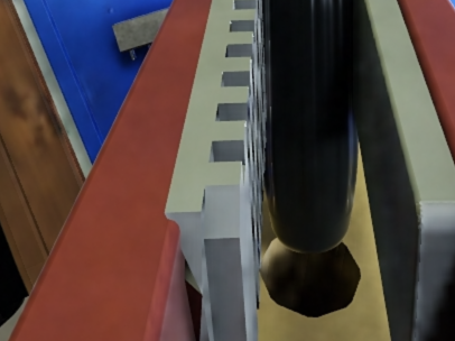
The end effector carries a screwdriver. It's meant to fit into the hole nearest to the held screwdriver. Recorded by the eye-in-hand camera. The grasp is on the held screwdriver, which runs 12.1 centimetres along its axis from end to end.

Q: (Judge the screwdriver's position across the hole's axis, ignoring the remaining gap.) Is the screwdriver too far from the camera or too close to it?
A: Too far from the camera, by 2.4 mm.

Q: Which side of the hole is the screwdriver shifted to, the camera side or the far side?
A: The far side, 2.4 mm.

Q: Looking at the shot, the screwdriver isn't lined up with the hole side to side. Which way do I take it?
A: Right

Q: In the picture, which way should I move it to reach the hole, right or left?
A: right

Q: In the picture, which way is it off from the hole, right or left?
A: left

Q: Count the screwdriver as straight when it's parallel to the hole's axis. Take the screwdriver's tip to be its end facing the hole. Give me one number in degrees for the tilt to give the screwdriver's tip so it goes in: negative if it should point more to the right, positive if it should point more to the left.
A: +9°

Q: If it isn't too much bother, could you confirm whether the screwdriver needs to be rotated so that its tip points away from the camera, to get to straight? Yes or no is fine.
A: Yes

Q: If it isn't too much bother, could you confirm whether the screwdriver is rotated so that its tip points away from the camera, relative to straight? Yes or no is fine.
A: No
